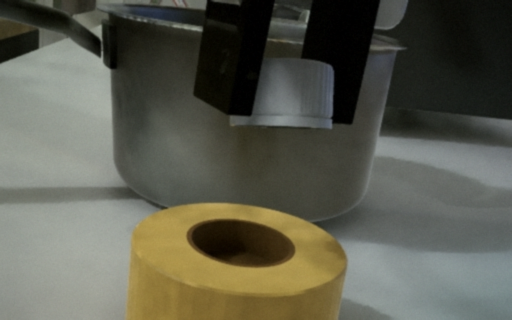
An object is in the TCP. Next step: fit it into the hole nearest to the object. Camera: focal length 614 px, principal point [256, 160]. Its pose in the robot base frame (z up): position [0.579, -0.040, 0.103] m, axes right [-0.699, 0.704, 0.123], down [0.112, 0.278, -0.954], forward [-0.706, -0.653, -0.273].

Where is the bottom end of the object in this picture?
[280, 127]
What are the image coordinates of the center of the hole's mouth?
[240, 241]
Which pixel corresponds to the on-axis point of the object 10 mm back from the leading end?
[281, 90]
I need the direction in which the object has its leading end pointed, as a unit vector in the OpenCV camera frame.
[-0.04, 1.00, 0.03]
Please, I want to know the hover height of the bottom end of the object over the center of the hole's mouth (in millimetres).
35
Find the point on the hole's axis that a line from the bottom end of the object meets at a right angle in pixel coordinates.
[255, 122]
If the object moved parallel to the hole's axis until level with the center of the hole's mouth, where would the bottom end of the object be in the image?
[263, 245]
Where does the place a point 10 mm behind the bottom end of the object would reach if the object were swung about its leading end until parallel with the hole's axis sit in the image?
[285, 90]
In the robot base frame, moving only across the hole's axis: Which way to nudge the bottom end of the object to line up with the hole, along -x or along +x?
+x
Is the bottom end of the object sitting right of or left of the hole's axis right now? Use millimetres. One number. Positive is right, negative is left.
7
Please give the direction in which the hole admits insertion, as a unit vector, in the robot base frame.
[0.00, 0.00, -1.00]
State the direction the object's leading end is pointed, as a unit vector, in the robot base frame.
[0.12, 0.23, -0.97]
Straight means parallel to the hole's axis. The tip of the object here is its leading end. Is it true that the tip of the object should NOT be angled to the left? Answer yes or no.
no
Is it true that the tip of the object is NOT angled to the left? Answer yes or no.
yes
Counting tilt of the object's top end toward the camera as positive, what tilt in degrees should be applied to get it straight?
14°
